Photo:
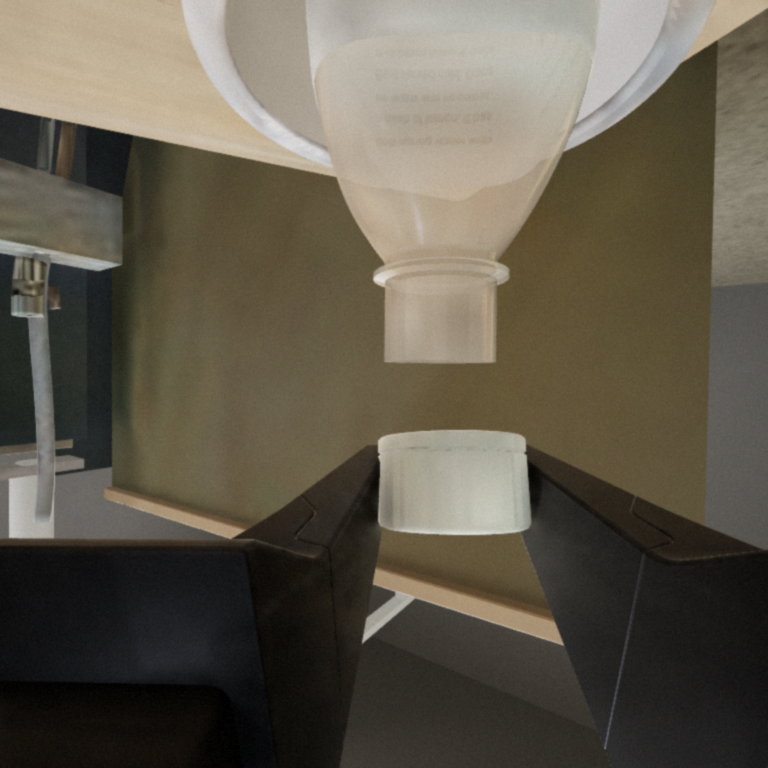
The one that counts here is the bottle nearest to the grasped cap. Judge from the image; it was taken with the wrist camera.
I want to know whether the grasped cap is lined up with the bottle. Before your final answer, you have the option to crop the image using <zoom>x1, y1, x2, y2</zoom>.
<zoom>320, 310, 580, 570</zoom>
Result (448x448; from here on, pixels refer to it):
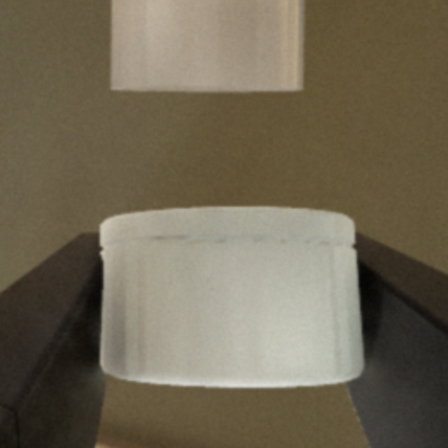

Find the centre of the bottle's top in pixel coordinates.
(205, 89)

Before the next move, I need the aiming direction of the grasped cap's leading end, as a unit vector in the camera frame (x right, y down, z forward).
[0.00, -0.97, 0.23]

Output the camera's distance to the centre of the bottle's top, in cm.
9.9 cm

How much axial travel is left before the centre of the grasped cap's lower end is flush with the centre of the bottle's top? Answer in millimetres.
17.3 mm

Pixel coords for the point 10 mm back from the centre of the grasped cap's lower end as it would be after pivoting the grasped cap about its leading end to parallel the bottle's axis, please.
(222, 298)

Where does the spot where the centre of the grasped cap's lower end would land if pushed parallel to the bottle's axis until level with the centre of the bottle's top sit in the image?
(225, 89)

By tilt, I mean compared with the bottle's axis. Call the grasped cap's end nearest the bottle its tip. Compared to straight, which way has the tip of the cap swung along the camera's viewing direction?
Away from the camera

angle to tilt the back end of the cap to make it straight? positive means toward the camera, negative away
-14°

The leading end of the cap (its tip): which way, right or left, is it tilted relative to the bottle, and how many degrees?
Left, 2°

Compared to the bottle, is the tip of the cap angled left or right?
Left.

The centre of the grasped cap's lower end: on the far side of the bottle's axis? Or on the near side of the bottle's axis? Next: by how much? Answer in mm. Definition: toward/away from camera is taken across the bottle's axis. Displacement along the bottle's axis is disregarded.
Unclear from this view: probably between 17.0 mm to the near side and 10.0 mm to the far side. A closer look or another angle would help.

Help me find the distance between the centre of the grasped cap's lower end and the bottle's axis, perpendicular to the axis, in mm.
2.6 mm
